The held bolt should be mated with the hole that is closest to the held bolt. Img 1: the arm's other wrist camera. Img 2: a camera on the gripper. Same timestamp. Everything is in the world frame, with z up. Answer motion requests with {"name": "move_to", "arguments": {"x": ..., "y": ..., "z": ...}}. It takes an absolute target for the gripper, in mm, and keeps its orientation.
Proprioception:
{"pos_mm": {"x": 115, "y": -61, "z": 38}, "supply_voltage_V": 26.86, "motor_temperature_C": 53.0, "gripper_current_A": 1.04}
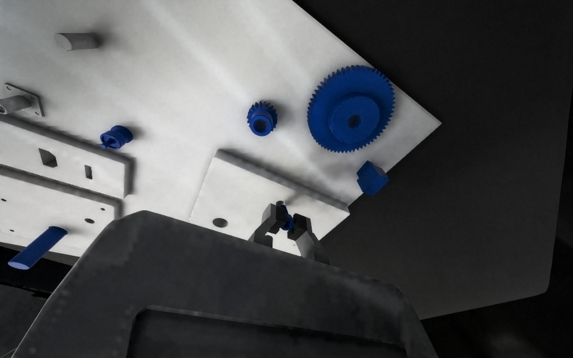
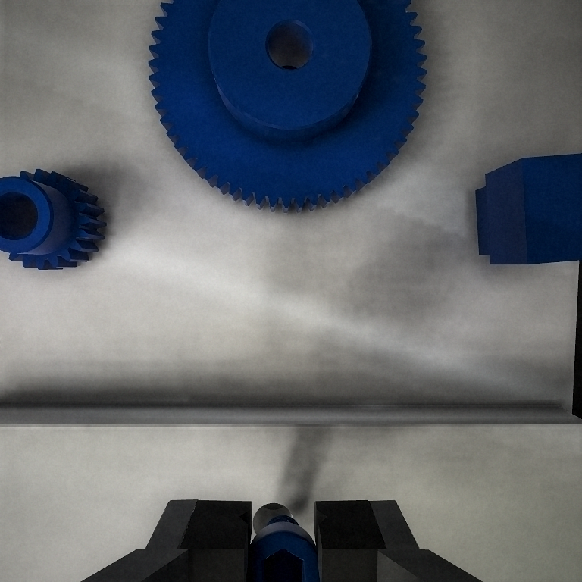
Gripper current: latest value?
1.04 A
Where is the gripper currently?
{"x": 115, "y": -61, "z": 38}
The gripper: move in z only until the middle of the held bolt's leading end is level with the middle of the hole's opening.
{"name": "move_to", "arguments": {"x": 115, "y": -61, "z": 33}}
